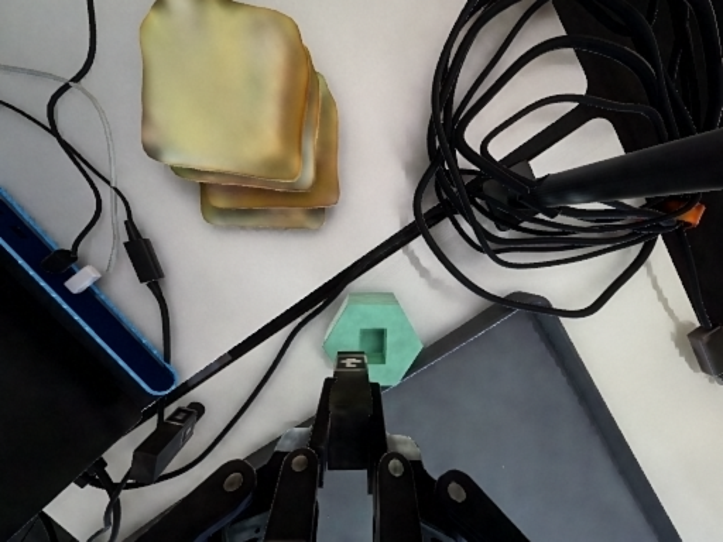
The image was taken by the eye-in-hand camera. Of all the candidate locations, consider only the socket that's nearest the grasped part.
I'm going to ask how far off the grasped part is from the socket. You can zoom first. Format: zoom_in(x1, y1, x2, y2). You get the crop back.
zoom_in(220, 250, 500, 530)
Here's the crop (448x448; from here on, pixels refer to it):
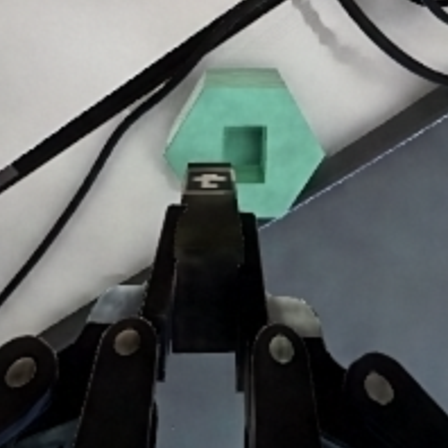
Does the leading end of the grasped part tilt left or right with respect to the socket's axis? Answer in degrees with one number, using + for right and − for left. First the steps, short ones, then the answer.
Leading end at (209, 183)
50 mm back along its center line: (208, 258)
If it were straight, that would be at (204, 274)
The difference has a component of 4.5 px right
At about 3.18 px/mm, that's 4.5 / 3.18 = 1.4 mm
Its rear end leans asin(1.4 / 50) = 2° that way, so its leading end points left
Answer: -2
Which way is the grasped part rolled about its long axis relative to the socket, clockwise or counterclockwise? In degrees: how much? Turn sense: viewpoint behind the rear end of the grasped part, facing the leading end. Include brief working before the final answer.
Across its leading end, its midline runs from (187, 183) to (230, 183)
Matched to the socket, that would run from (187, 184) to (230, 183)
So it's rolled about 1° clockwise
Answer: clockwise, 1 degree
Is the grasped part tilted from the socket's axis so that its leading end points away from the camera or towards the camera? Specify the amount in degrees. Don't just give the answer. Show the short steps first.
If it were straight, the grasped part would be seen about 32° from end-on
It's seen about 26° from end-on
Its rear end leans 32 - 26 = 6° towards the camera, so its leading end points away from the camera
Answer: away, 6 degrees
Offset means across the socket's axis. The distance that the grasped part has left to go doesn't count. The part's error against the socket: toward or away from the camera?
Toward
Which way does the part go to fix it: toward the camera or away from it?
Away from the camera, 8.8 mm.
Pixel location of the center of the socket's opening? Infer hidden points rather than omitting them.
(244, 155)
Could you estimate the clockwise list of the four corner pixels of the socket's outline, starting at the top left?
(222, 125), (267, 125), (265, 184), (222, 184)
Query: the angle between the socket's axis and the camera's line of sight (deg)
28 degrees
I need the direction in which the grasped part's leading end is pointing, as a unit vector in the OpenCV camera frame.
[-0.04, -0.06, 1.00]
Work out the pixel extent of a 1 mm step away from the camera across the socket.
1.6
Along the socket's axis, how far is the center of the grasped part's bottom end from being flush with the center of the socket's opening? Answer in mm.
Can't tell exactly at this size: probably 35 to 58 mm. A closer look would help.
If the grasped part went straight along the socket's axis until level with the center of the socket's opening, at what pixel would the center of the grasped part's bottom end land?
(211, 142)
